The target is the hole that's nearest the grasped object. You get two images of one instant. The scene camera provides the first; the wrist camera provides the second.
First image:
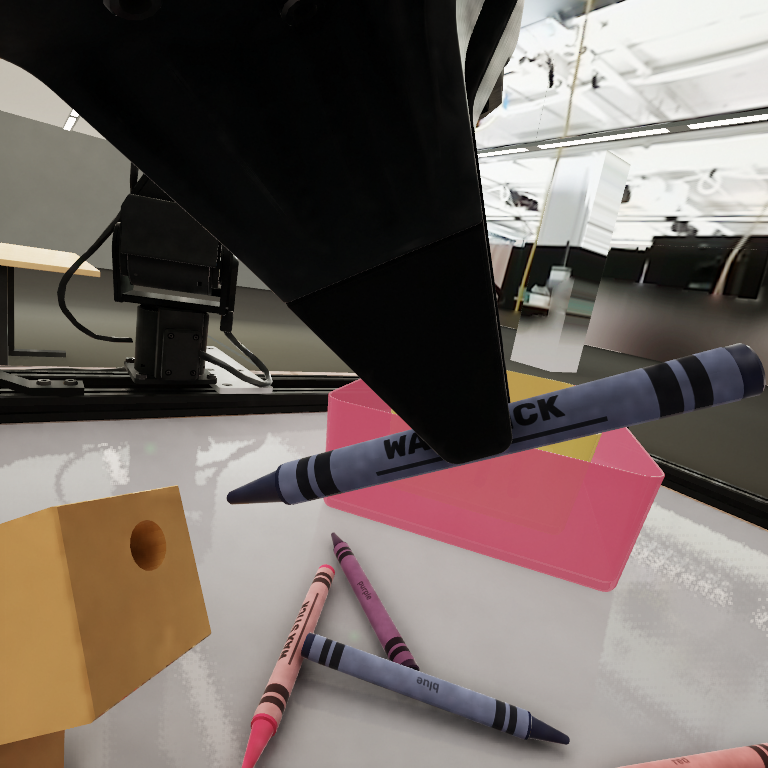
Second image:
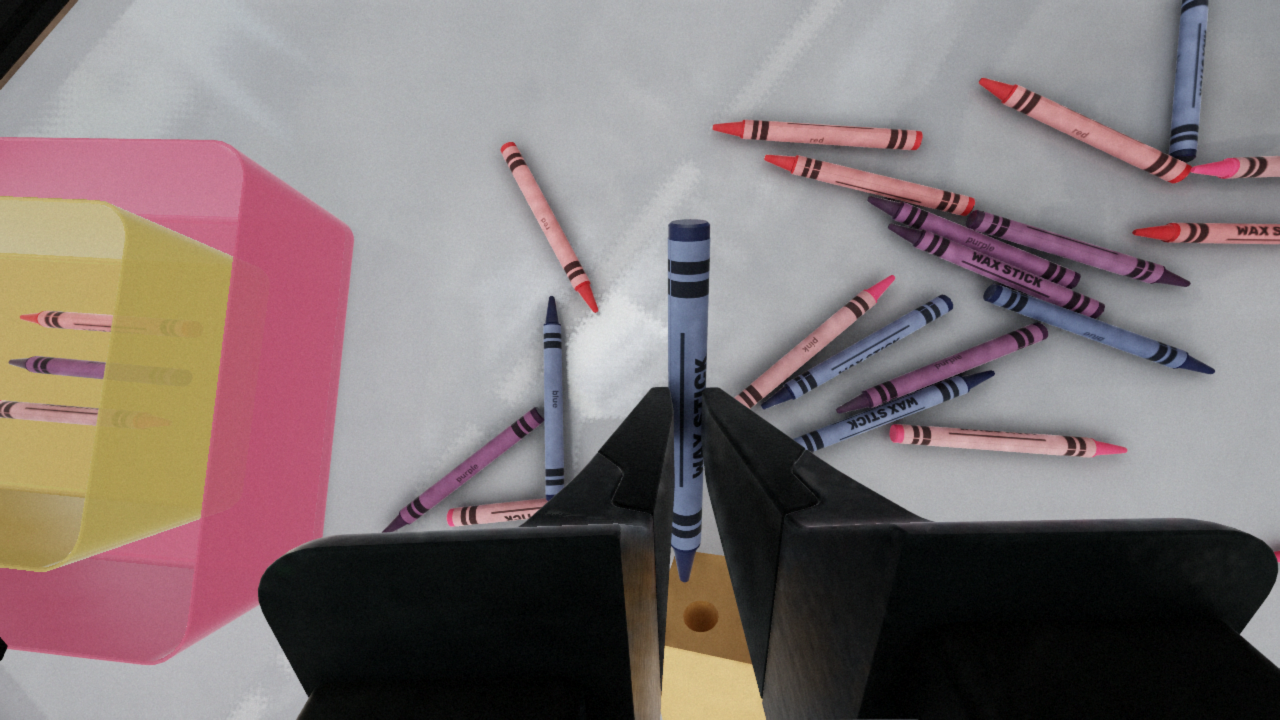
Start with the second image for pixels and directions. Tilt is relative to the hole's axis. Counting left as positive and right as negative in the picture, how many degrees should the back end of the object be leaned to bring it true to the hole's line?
7°
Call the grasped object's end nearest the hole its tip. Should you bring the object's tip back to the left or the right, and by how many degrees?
The right, 7°
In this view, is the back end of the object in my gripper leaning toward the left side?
No
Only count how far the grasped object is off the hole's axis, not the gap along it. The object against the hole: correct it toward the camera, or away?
away
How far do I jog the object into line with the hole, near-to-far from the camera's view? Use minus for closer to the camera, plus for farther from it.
+3 mm
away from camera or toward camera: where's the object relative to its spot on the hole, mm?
toward camera, 3 mm
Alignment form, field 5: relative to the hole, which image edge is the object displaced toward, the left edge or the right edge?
Left edge
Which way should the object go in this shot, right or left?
It should go right.
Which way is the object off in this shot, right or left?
It's off to the left.
